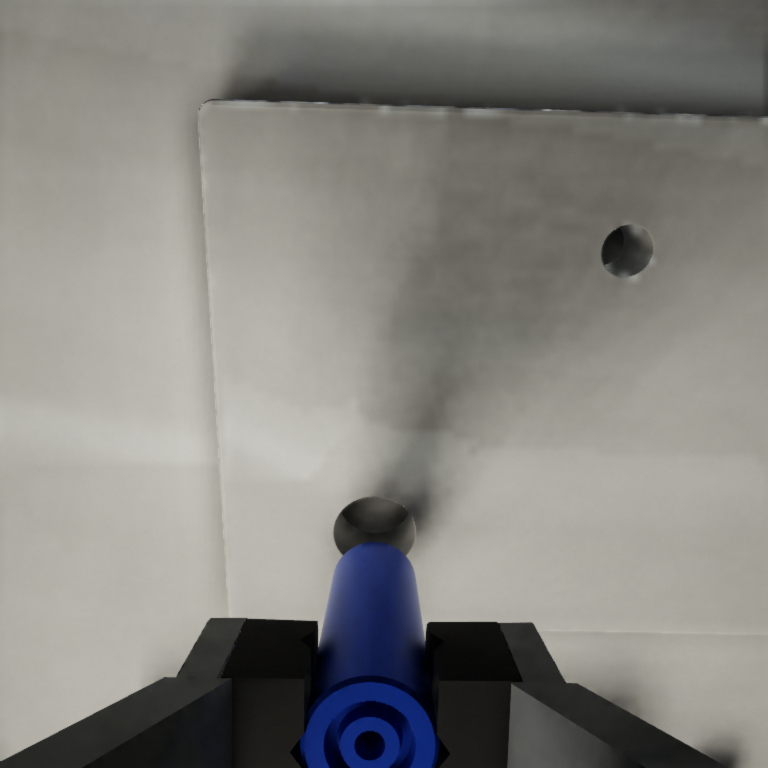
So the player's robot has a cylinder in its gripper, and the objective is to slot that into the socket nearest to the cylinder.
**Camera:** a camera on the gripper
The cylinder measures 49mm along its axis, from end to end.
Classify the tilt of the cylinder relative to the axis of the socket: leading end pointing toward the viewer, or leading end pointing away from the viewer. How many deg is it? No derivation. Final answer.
15° away
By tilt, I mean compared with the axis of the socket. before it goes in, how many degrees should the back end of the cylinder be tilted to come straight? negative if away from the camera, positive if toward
-15°
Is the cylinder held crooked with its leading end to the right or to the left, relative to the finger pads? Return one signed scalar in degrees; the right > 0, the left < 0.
1
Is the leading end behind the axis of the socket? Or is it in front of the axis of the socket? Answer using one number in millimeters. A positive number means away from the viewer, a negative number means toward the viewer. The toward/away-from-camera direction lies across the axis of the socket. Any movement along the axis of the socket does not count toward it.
5
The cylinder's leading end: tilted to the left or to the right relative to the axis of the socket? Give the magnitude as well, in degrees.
0°
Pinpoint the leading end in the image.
(374, 581)
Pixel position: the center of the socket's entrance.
(374, 533)
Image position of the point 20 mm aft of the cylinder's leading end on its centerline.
(373, 629)
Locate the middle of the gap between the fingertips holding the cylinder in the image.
(371, 663)
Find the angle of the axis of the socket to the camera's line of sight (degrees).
32
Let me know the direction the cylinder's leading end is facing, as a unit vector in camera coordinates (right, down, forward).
[-0.01, -0.07, 1.00]
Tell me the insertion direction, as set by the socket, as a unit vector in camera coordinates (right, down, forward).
[-0.01, -0.32, 0.95]
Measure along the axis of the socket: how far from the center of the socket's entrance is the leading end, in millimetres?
10 mm
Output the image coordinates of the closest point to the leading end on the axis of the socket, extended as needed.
(374, 562)
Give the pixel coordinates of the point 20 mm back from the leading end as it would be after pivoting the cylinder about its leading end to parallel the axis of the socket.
(373, 657)
